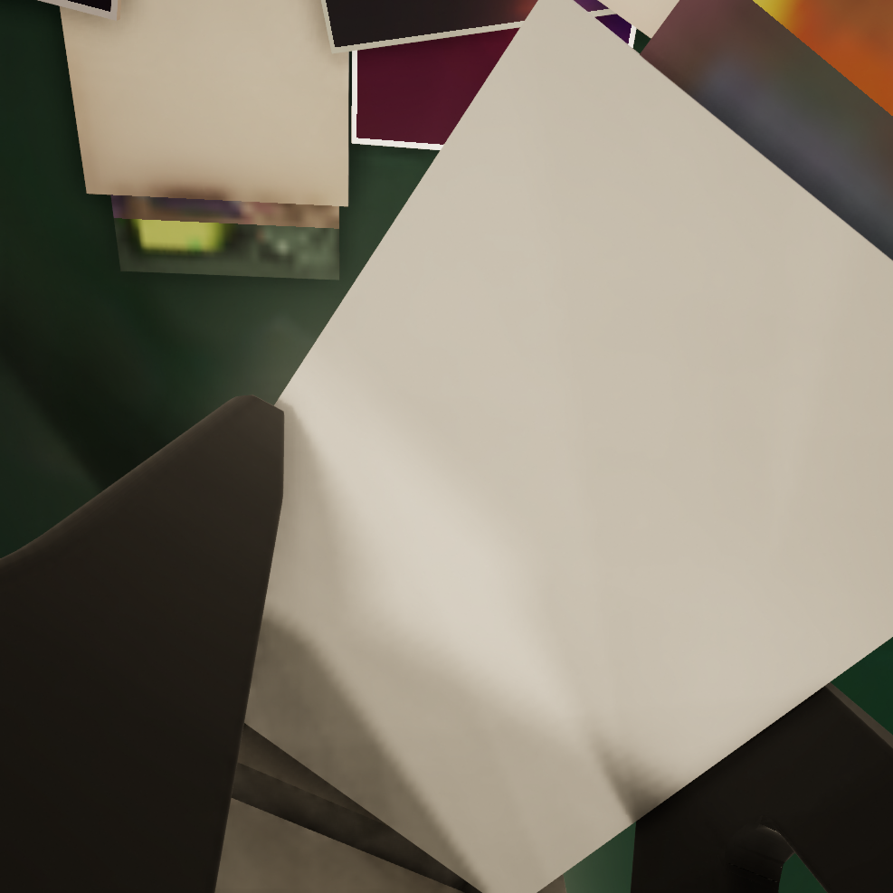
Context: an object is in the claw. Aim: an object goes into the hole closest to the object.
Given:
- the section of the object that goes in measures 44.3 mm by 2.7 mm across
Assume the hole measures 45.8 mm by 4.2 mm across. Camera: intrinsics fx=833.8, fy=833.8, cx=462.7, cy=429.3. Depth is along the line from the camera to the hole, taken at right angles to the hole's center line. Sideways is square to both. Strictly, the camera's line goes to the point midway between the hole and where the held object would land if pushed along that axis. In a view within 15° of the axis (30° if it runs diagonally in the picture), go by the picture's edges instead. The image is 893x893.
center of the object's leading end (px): [324, 767]
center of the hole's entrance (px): [315, 813]
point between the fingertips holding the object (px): [488, 577]
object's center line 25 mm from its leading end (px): [478, 611]
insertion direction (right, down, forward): [-0.61, 0.71, 0.34]
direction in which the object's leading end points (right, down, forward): [-0.57, 0.68, 0.46]
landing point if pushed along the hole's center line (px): [263, 830]

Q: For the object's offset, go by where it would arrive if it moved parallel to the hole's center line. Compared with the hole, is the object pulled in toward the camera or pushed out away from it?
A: Pulled in

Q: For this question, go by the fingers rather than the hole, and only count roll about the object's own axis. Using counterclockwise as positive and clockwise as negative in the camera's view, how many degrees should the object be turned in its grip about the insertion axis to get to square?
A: +16°

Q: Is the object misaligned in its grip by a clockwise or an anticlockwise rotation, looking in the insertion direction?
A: Clockwise

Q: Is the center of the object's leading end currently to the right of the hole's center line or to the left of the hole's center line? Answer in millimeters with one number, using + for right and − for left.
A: -2.5

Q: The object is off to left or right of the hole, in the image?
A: Left

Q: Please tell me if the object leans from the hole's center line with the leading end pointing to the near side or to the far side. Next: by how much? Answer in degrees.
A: far side, 8°

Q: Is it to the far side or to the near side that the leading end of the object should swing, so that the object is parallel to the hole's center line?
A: near side

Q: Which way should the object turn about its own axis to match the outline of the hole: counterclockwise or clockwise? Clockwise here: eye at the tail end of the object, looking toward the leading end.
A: counterclockwise
